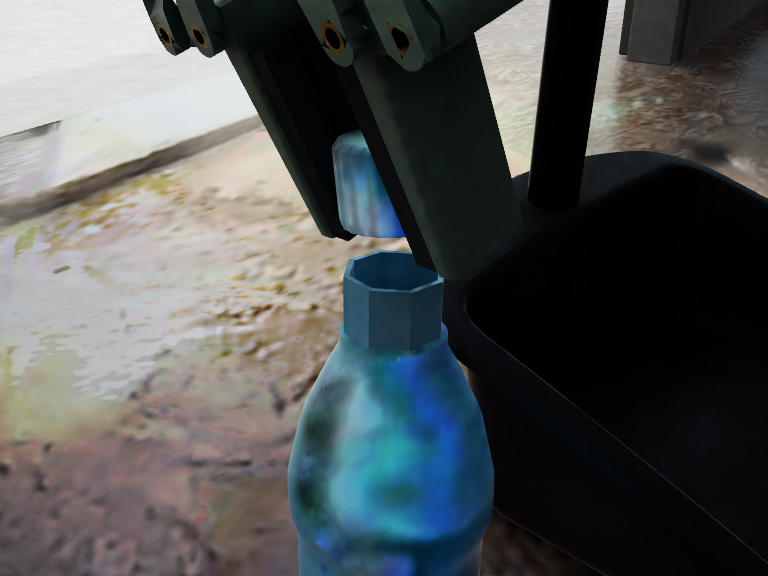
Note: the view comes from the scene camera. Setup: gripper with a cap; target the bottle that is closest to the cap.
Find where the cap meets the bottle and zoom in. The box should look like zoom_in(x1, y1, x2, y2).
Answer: zoom_in(260, 120, 510, 370)
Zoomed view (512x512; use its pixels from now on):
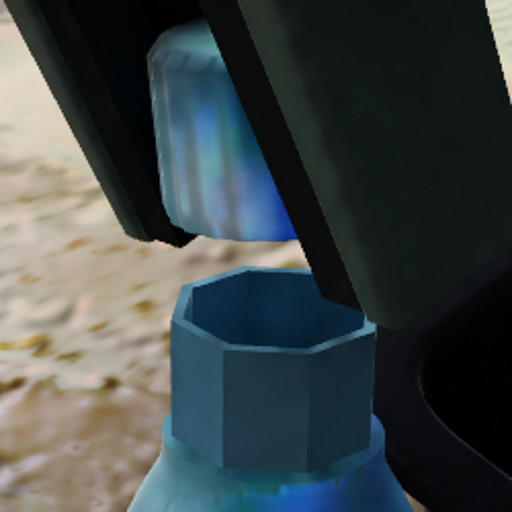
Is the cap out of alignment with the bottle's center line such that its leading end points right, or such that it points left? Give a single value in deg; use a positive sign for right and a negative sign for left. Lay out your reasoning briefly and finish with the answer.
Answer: Leading end at [303, 198]
10 mm back along its center line: [295, 112]
If it were straight, that would be at [306, 114]
The difference has a component of 11.0 px left
At about 8.98 px/mm, that's 11.0 / 8.98 = 1.2 mm
Its back end leans asin(1.2 / 10) = 7° that way, so its leading end points right
=> +7
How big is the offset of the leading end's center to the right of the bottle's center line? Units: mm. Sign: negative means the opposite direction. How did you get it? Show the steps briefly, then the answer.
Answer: Leading end at [303, 198], bottle at [276, 307]
Gap along the axis ≈ 18.5 mm
Pushed straight on, it lands at [299, 344]
Its miss has a component of 24.4 px right
Scale that way ≈ 8.29 px/mm
Offset = 24.4 / 8.29 = 2.9 mm
=> +2.9
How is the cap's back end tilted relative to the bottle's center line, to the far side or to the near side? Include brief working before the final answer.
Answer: Leading end at [303, 198]
10 mm back along its center line: [295, 112]
If it were straight, that would be at [306, 114]
The difference has a component of 2.4 px to the far side
At about 2.9 px/mm, that's 2.4 / 2.9 = 0.8 mm
Its back end leans asin(0.8 / 10) = 5° that way, so its leading end points to the near side
=> Far side
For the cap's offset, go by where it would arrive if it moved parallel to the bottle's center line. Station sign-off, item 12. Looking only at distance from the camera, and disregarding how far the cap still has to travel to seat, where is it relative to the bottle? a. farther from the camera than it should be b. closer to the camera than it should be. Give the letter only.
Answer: b
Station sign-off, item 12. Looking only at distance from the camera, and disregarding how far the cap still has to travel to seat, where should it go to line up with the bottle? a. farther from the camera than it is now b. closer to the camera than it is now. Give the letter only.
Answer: a
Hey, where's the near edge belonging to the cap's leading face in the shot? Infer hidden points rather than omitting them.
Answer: [302, 241]
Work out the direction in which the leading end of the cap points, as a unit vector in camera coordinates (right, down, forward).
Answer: [0.11, 0.93, 0.36]
